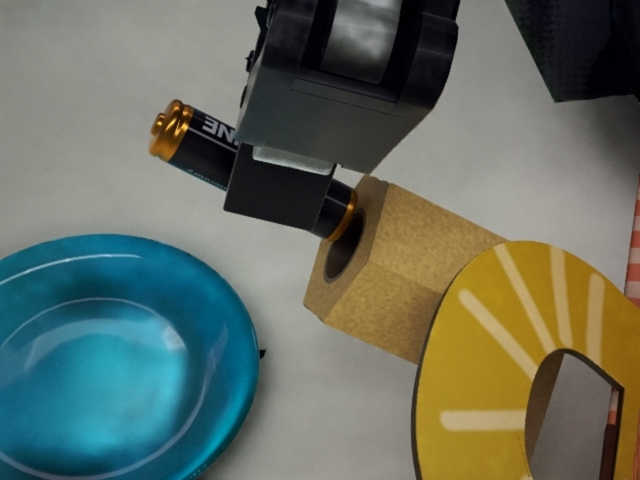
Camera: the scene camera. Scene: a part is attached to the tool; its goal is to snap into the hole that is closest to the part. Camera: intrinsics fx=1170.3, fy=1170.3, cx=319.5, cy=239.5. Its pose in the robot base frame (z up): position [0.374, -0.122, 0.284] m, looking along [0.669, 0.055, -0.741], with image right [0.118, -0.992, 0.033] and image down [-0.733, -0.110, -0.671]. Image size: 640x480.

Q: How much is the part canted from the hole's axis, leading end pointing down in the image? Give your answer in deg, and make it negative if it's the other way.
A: 1
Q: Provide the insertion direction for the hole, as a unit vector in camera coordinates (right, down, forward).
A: [0.87, 0.40, 0.29]
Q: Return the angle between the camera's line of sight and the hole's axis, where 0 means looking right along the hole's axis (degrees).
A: 72 deg
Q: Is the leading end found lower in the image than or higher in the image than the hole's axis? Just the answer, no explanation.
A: Higher
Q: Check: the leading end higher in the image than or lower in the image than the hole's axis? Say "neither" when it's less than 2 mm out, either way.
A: Higher
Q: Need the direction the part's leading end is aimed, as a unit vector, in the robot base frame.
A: [-0.02, -0.89, -0.46]
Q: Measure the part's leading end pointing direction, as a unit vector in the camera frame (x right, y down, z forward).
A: [0.86, 0.42, 0.28]
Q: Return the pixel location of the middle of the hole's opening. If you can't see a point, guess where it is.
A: (344, 245)
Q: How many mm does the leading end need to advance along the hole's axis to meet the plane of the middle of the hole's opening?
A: 1.7 mm
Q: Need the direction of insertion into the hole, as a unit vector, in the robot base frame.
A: [0.00, -0.89, -0.46]
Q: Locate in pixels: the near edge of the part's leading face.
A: (352, 220)
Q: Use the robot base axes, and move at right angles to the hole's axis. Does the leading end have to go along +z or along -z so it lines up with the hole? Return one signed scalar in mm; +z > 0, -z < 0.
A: -1.3
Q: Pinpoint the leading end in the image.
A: (344, 217)
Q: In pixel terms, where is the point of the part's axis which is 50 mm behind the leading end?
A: (155, 122)
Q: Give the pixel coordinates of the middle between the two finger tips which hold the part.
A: (274, 181)
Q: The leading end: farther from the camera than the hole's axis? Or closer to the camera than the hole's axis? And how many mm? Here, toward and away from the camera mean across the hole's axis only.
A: Farther, 4.2 mm
